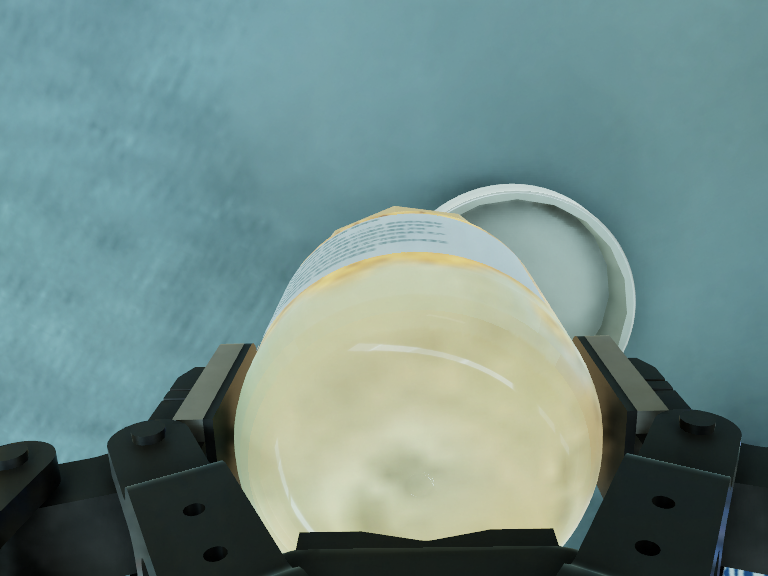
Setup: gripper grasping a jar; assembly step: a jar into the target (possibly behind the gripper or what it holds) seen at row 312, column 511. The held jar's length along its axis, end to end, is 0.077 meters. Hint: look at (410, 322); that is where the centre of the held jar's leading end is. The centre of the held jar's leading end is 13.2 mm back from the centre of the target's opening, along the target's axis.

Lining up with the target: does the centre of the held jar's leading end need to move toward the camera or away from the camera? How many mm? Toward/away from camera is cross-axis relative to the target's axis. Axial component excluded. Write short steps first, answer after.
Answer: Leading end at (410, 322), target at (511, 312)
Gap along the axis ≈ 13.2 mm
Pushed straight in, it lands at (410, 306)
Its miss has a component of 27.4 px toward the camera
Scale that way ≈ 3.33 px/mm
Offset = 27.4 / 3.33 = 8.2 mm
Final answer: 8.2 mm away
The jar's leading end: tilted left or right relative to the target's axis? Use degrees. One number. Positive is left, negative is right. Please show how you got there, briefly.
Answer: Leading end at (410, 322)
50 mm back along its center line: (415, 408)
If it were straight, that would be at (410, 405)
The difference has a component of 3.7 px right
At about 4.97 px/mm, that's 3.7 / 4.97 = 0.7 mm
Its rear end leans asin(0.7 / 50) = 1° that way, so its leading end points left
Final answer: 1
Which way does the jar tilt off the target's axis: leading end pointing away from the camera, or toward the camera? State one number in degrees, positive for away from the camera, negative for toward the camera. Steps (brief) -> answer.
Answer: If it were straight, the jar would be seen about 20° from end-on
It's seen about 20° from end-on
Its rear end leans 20 - 20 = 0°
Final answer: 0
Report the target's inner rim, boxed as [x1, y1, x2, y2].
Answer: [398, 199, 626, 414]
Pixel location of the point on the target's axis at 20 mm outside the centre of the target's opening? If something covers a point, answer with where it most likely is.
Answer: (522, 338)
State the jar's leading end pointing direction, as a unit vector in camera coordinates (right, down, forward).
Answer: [0.01, -0.30, 0.95]
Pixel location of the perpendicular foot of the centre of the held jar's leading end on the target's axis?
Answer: (518, 328)
